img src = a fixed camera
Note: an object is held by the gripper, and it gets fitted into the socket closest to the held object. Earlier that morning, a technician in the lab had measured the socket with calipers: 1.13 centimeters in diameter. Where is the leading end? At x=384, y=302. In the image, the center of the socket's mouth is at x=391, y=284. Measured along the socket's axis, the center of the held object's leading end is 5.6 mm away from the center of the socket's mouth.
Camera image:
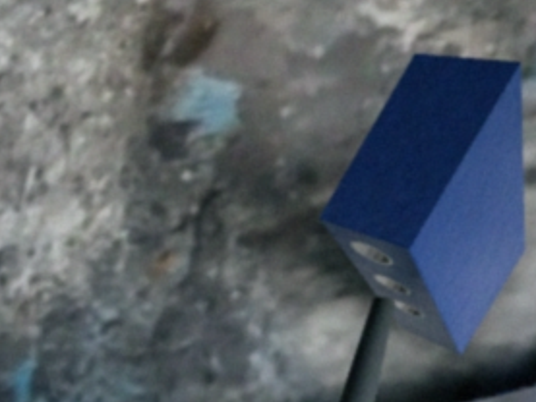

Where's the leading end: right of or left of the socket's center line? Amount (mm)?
Right, 1 mm

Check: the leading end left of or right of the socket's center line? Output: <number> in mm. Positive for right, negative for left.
1

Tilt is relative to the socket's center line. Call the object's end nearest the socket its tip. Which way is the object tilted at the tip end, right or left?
Left

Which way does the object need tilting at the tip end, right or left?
Right

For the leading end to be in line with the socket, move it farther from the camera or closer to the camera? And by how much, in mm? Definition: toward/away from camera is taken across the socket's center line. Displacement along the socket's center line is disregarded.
Unclear from this view: probably between 9 mm closer and 3 mm farther. A closer look or another angle would help.

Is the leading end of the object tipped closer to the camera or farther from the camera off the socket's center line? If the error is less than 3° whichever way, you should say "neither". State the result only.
Farther

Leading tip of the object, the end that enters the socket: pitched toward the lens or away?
Away
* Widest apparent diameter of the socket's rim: 34 px
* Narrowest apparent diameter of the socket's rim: 8 px
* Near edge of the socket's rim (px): x=393, y=281
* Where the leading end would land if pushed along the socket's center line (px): x=392, y=288
